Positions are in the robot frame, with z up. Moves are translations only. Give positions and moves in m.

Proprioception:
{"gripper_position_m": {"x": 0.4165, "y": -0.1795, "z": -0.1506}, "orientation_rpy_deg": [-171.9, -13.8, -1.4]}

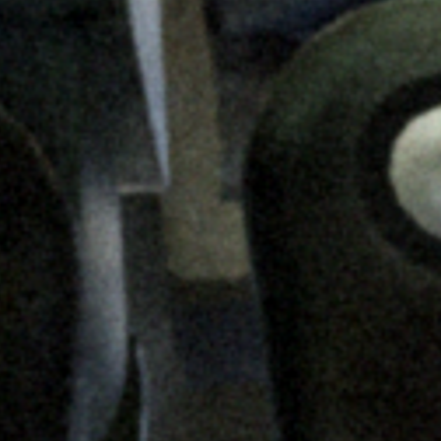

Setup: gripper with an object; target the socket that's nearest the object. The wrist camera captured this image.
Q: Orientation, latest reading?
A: [-171.9, -13.8, -1.4]

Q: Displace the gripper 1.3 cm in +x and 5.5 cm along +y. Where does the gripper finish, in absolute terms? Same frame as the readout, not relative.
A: {"x": 0.4295, "y": -0.1245, "z": -0.1506}
